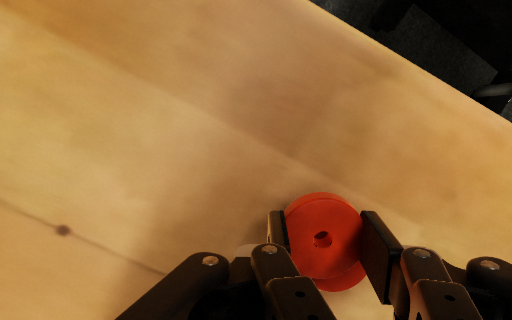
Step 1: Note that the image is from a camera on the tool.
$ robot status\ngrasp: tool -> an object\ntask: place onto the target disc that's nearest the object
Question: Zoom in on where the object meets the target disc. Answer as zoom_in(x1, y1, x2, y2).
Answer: zoom_in(210, 100, 430, 320)
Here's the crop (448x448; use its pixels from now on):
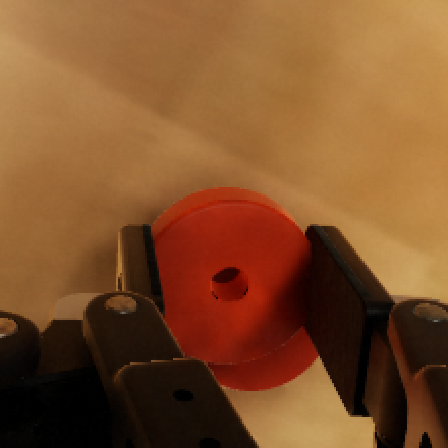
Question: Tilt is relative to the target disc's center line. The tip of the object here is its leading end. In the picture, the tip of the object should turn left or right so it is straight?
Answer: left
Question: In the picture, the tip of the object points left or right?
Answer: right
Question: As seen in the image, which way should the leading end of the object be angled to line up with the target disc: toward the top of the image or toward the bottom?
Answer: bottom
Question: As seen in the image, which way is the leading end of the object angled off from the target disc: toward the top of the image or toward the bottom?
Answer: top
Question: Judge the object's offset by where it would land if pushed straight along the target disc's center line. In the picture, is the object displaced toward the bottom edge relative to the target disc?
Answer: No
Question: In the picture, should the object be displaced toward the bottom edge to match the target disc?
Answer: Yes
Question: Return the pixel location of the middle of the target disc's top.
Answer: (257,315)
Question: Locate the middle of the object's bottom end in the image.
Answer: (222,266)
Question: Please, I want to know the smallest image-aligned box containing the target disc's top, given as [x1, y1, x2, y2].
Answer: [178, 236, 335, 392]
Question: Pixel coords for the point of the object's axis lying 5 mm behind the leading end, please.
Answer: (226,276)
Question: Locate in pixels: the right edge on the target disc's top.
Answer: (336,312)
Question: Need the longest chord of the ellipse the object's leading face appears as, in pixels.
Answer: 171
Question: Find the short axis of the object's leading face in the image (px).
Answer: 156
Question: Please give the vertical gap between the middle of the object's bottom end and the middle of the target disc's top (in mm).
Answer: 5.4
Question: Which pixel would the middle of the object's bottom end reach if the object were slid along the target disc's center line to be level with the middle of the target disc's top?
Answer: (216,259)
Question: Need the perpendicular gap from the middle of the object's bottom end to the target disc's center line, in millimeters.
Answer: 16.7
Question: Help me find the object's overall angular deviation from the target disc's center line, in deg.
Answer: 9
